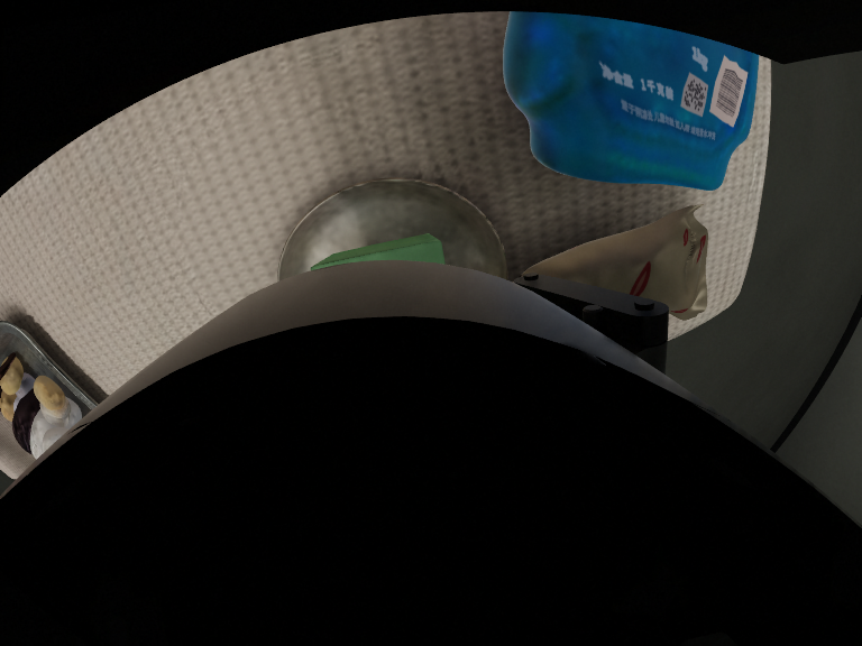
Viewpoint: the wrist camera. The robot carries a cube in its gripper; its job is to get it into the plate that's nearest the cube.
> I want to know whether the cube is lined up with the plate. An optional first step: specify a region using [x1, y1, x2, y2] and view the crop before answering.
[130, 10, 540, 420]
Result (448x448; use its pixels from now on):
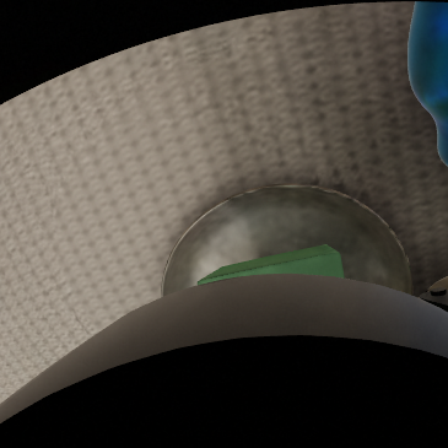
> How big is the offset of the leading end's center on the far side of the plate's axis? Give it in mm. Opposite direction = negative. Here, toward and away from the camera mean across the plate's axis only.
-18.8
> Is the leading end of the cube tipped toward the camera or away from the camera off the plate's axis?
Away
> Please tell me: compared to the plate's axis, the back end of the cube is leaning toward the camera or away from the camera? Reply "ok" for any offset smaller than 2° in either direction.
Toward
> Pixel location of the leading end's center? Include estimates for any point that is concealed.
(284, 306)
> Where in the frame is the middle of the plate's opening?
(288, 310)
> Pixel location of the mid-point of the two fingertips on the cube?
(284, 325)
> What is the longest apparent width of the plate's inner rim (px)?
245 px
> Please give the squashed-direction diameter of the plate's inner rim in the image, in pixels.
210 px
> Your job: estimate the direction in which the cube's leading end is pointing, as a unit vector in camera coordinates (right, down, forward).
[-0.10, -0.30, 0.95]
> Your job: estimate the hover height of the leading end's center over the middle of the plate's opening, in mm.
25.3 mm
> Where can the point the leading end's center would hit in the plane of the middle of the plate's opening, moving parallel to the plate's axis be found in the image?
(282, 280)
